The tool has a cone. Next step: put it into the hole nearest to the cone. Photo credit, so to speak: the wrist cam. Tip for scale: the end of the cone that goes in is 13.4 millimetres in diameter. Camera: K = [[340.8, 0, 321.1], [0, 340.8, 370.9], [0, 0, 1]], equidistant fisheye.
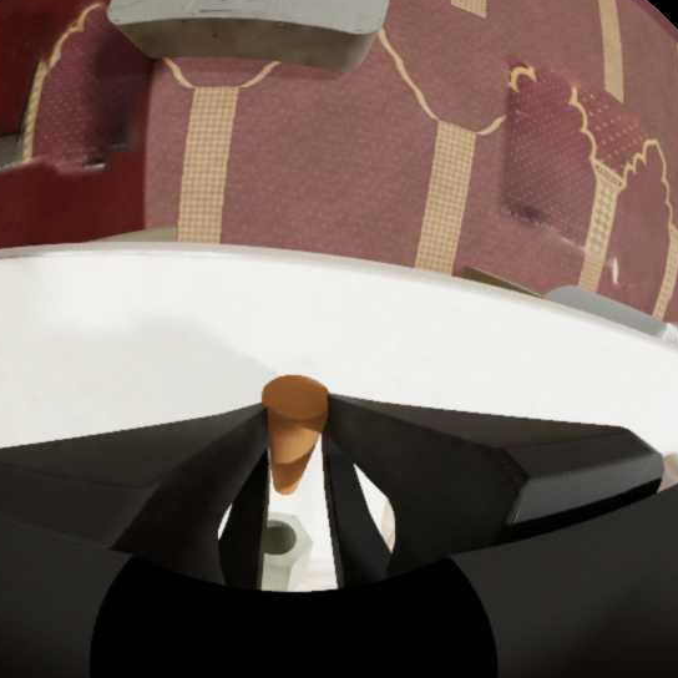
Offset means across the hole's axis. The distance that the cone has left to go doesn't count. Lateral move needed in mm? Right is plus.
-2 mm
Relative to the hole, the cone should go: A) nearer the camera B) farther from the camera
A
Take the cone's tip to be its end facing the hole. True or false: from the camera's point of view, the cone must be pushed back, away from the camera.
False
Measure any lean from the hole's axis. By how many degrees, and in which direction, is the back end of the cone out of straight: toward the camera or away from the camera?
11°, toward the camera
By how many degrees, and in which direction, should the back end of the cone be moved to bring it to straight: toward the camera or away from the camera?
11°, away from the camera
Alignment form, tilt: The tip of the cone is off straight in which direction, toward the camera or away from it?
The tip is off straight by 11° away from the camera.
